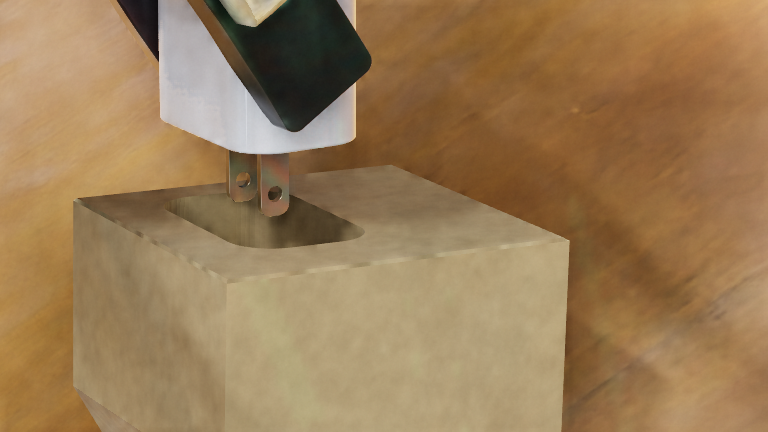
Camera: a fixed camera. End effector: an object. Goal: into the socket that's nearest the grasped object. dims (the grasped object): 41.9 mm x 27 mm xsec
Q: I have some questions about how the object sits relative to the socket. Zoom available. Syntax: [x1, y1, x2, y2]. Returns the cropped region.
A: [40, 20, 380, 360]
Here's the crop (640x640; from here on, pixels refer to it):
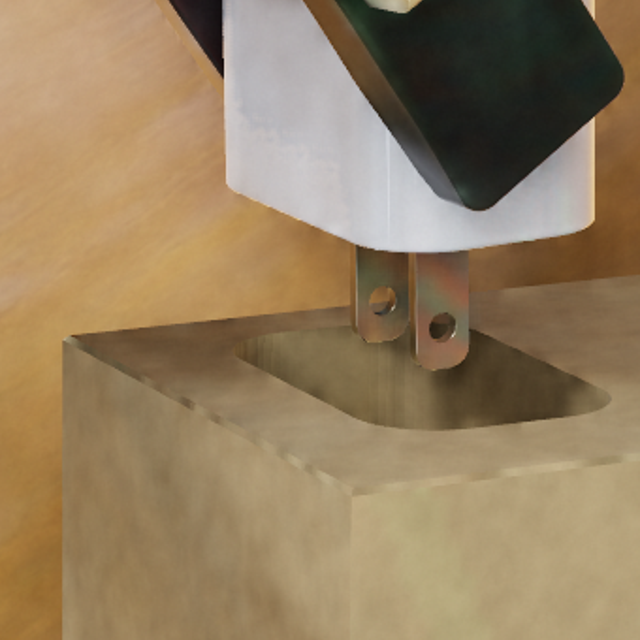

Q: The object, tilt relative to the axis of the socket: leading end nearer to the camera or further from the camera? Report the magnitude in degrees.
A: further, 1 degree

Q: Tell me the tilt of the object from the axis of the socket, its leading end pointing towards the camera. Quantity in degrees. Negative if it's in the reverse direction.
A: -1

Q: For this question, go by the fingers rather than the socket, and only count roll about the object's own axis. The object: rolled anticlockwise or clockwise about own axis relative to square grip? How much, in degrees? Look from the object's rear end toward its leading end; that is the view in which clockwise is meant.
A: anticlockwise, 1 degree

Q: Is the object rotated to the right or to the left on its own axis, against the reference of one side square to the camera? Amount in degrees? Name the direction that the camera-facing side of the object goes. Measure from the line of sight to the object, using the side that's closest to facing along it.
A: right, 29 degrees

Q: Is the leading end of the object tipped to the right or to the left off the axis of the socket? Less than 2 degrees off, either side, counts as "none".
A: none

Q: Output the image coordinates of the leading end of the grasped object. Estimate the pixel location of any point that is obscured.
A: [409, 353]

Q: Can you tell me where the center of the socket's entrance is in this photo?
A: [419, 373]

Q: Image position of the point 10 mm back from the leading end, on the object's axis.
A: [408, 260]

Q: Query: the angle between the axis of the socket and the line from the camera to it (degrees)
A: 76 degrees

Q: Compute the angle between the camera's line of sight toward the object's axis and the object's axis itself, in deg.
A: 75 degrees

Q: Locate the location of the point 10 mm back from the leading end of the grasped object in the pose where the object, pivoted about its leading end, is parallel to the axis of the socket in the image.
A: [411, 259]

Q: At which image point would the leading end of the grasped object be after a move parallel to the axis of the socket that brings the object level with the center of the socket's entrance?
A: [409, 372]
